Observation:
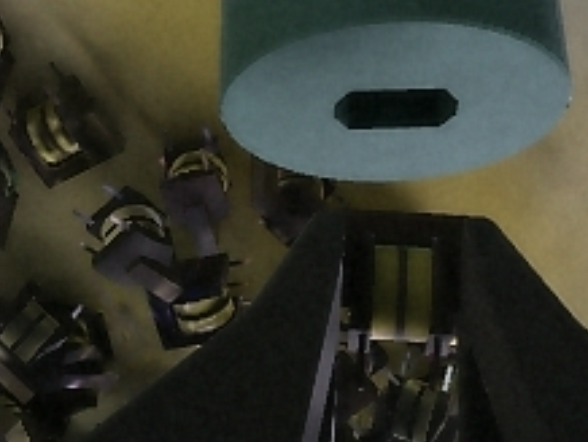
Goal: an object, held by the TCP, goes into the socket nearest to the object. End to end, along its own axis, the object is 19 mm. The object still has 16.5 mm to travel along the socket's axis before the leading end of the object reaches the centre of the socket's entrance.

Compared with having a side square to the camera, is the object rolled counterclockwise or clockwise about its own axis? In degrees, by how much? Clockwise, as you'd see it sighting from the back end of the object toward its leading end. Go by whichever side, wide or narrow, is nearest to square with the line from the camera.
clockwise, 2°
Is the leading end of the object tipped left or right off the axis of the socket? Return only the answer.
right
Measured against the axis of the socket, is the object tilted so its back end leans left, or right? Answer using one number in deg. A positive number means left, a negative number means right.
+5
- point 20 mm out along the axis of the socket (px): (405, 263)
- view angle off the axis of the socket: 64°
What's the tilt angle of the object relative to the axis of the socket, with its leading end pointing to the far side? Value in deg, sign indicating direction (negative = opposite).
-4
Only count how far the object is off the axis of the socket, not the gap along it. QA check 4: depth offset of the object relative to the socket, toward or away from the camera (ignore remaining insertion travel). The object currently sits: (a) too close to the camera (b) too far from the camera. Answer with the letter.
a
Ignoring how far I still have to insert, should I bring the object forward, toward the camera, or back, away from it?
I should bring it back.
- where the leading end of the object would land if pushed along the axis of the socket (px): (395, 89)
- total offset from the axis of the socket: 5.4 mm
